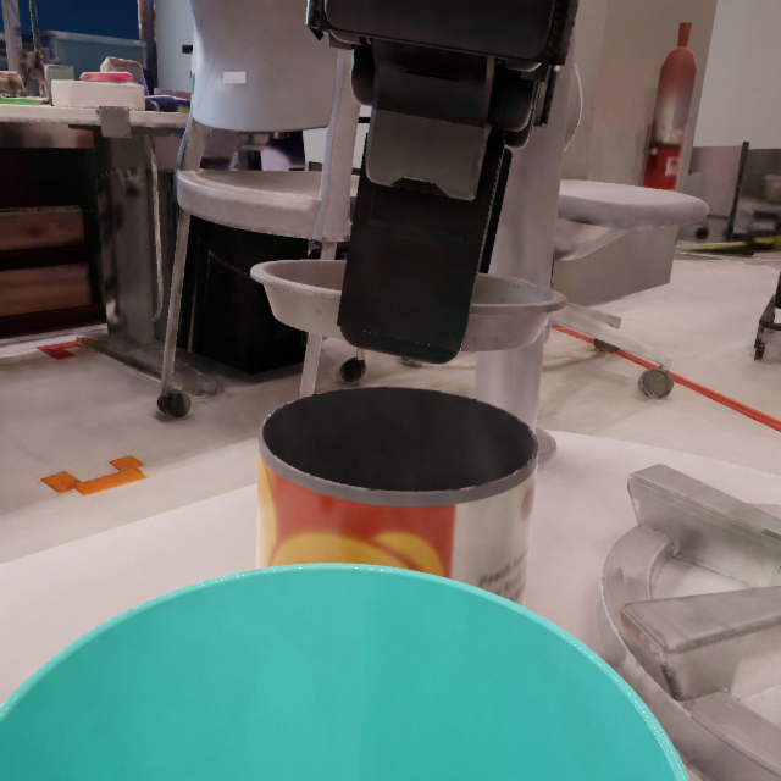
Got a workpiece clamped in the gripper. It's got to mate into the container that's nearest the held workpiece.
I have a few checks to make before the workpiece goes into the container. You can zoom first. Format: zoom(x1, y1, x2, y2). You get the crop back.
zoom(180, 160, 620, 600)
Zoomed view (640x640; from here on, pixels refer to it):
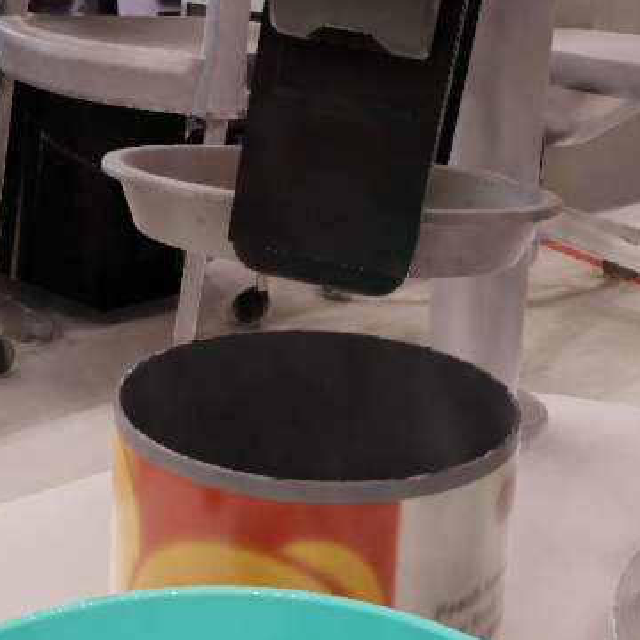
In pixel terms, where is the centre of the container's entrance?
[317, 394]
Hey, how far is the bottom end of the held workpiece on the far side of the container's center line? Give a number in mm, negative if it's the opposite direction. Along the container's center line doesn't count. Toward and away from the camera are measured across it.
-1
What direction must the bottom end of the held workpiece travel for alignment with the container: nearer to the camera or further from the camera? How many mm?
1 mm further
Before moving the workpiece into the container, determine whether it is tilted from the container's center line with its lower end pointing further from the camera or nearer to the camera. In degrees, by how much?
4° nearer
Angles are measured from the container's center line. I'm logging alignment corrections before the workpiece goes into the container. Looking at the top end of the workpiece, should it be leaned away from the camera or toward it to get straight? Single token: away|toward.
toward
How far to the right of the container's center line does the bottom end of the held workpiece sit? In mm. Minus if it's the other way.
0
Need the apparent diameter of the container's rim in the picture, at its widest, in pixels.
393
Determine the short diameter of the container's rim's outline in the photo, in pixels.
149
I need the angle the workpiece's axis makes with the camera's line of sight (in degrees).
81
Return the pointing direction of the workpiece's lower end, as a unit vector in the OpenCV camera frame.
[-0.09, 0.96, 0.25]
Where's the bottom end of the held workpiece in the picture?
[326, 236]
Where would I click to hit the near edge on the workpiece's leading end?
[325, 275]
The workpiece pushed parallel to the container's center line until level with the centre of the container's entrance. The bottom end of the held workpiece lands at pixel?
[318, 395]
